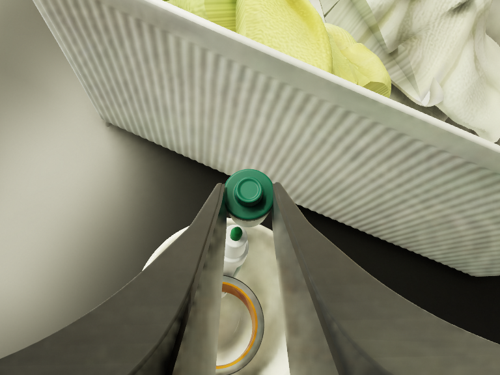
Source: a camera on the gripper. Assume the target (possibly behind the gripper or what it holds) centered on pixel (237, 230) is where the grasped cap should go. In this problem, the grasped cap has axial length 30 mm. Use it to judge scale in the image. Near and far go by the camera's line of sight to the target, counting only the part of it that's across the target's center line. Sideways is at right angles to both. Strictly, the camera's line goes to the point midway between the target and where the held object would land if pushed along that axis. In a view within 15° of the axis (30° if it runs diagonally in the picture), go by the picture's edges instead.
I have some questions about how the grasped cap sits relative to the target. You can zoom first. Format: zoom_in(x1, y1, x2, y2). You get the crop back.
zoom_in(210, 170, 310, 270)
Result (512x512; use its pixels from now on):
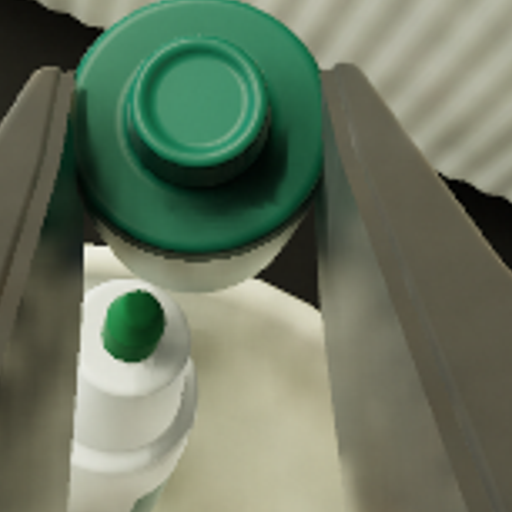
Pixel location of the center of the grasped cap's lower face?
(195, 194)
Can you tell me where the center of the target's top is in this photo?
(141, 308)
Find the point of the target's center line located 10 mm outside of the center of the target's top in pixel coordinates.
(159, 277)
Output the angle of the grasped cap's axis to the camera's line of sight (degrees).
13.3°
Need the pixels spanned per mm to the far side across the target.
11.4
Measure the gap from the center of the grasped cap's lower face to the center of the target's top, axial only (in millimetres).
7.1 mm
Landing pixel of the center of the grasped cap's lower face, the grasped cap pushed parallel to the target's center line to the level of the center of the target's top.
(181, 219)
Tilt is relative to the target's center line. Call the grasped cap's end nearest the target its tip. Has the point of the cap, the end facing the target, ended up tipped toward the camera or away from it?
Away from it
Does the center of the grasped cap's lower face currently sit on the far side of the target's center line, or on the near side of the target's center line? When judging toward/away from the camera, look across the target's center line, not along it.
Far side
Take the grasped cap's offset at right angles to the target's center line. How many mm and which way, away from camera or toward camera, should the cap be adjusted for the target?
8.8 mm toward the camera.
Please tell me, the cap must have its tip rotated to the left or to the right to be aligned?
To the left.
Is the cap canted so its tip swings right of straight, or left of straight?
Right
